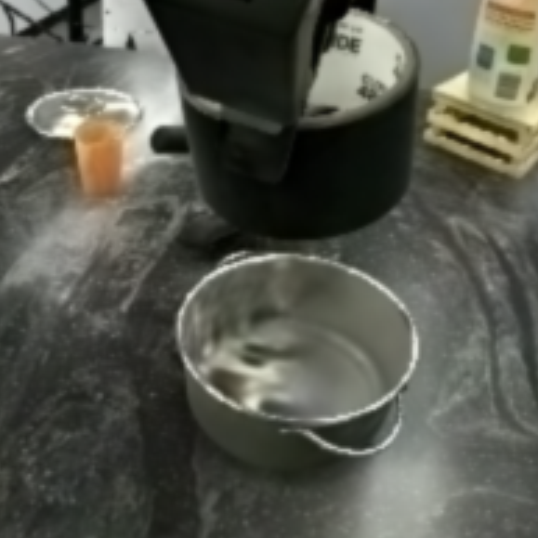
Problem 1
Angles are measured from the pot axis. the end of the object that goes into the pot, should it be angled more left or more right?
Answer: left

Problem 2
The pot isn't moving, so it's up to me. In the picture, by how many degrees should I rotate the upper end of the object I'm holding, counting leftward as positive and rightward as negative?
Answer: -7°

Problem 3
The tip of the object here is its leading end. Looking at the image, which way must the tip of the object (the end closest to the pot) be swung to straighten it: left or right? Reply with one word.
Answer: left

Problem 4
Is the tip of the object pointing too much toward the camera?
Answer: No

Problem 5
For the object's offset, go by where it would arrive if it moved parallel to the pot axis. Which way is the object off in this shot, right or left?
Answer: It's off to the left.

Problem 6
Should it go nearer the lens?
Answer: No

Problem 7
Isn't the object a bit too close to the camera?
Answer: Yes

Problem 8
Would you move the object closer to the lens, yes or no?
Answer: No
